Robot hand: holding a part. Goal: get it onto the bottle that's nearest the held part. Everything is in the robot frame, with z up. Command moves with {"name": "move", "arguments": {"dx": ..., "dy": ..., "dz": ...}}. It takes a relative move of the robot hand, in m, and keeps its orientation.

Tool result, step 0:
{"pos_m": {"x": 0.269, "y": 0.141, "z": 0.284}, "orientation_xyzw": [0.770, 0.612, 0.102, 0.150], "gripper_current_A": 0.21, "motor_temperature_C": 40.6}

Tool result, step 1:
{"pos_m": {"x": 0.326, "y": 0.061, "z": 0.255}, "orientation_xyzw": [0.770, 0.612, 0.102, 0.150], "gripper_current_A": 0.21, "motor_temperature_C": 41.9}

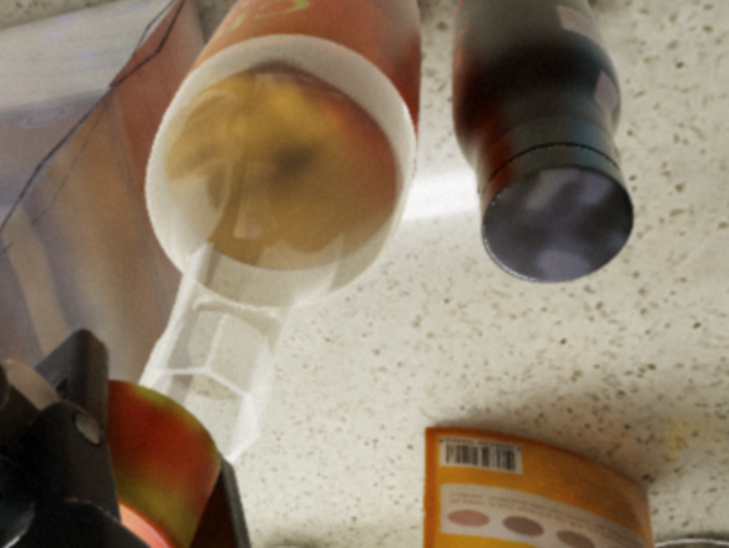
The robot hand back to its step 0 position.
{"name": "move", "arguments": {"dx": -0.057, "dy": 0.080, "dz": 0.029}}
